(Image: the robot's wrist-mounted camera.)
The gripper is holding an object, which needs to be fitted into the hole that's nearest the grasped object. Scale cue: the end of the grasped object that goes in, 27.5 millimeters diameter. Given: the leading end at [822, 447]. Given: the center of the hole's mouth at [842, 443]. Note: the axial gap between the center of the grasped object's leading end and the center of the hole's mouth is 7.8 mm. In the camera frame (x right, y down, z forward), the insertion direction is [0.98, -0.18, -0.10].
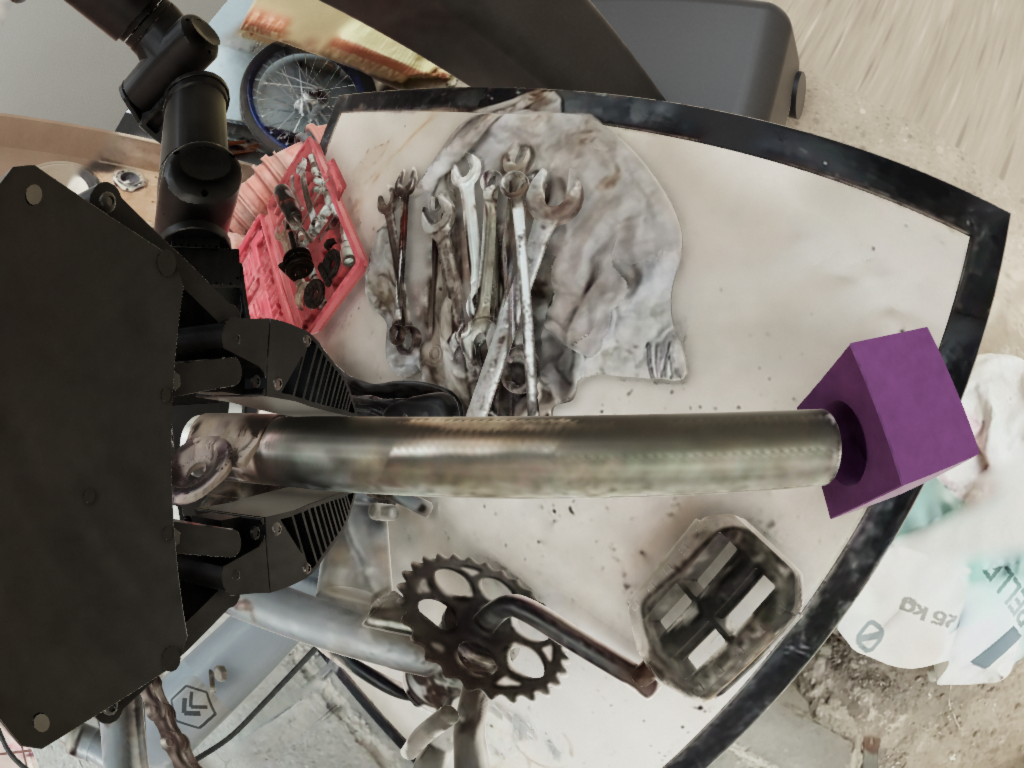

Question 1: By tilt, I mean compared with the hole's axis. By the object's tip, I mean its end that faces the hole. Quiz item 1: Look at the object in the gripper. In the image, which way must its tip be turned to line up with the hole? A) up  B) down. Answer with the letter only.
A
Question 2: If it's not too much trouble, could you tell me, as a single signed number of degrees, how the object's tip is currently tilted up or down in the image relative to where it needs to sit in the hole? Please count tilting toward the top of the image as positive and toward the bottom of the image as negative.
-9°
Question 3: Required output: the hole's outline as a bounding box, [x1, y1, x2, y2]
[820, 400, 866, 486]
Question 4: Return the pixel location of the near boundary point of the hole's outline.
[864, 437]
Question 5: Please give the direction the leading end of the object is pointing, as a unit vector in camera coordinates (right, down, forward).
[0.99, -0.02, -0.12]
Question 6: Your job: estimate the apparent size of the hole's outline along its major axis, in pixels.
88 px
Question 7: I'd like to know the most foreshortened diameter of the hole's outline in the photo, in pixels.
44 px
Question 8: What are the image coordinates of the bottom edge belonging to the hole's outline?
[850, 486]
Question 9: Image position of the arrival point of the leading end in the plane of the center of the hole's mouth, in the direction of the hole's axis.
[839, 442]
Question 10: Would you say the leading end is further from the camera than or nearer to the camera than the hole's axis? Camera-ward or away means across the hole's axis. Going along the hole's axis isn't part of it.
Further
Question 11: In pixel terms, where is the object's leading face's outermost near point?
[842, 441]
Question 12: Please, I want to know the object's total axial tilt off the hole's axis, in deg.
9°
